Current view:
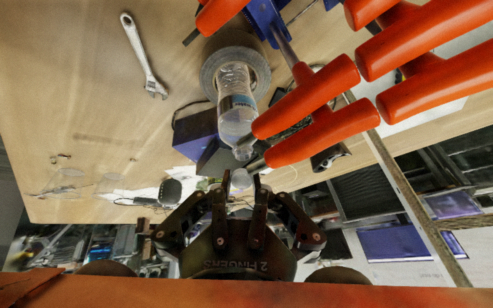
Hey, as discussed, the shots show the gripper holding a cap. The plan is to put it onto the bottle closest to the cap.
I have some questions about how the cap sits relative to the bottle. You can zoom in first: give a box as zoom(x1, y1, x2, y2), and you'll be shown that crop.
zoom(210, 120, 310, 220)
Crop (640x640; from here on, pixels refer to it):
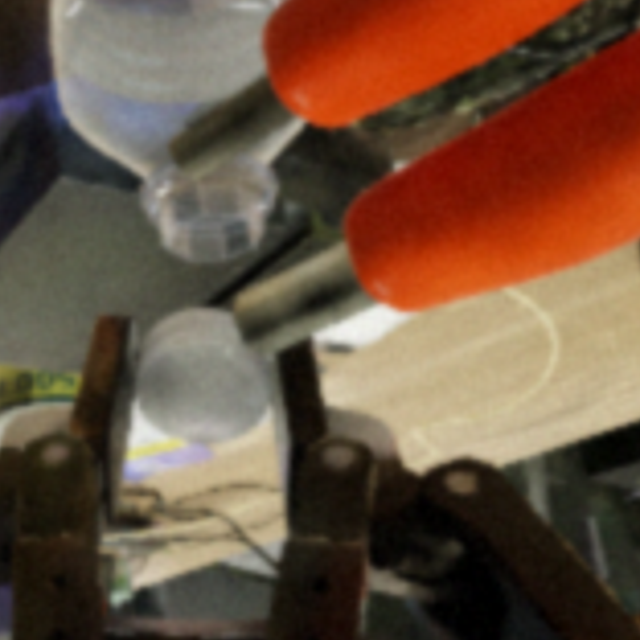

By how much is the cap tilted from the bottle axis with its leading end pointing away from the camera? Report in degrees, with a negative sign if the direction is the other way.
27

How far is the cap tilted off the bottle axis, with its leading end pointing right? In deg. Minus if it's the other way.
5

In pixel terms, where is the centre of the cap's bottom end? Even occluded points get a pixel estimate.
[204, 361]

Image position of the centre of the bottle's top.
[213, 237]

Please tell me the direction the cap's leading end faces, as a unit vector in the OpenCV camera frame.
[0.00, -0.56, 0.83]

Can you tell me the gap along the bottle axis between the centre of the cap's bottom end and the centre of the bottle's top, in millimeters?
26.7

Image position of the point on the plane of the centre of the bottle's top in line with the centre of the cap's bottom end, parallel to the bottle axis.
[192, 243]
